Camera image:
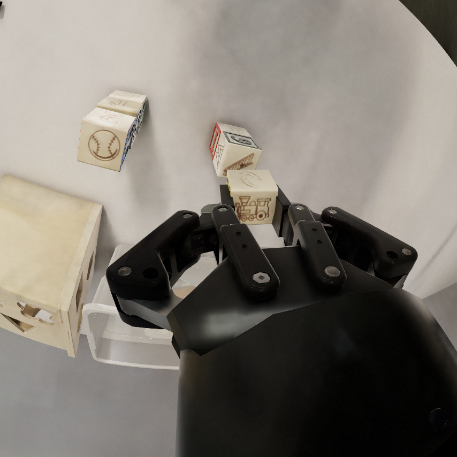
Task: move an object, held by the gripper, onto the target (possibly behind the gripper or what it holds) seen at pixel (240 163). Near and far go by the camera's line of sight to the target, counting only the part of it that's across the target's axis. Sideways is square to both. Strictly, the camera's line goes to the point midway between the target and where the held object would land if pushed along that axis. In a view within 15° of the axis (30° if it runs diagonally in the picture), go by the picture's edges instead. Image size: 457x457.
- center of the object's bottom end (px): [246, 186]
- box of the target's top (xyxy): [217, 142, 263, 182]
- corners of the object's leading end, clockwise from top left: [226, 169], [268, 168], [264, 201], [225, 202]
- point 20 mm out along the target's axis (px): [246, 176]
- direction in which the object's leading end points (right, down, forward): [-0.02, -0.49, 0.87]
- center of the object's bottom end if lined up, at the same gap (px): [247, 177]
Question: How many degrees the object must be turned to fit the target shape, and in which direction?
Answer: 15° clockwise
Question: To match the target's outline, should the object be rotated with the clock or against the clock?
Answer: with
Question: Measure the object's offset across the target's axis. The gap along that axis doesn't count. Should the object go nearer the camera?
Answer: Yes
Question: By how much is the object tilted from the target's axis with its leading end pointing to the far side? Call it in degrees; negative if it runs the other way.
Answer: 5
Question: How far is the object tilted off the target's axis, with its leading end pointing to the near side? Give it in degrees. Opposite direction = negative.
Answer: -5
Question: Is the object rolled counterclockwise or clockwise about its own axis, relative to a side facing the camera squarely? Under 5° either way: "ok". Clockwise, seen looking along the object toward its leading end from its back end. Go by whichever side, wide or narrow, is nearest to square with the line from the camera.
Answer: clockwise
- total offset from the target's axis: 7.5 mm
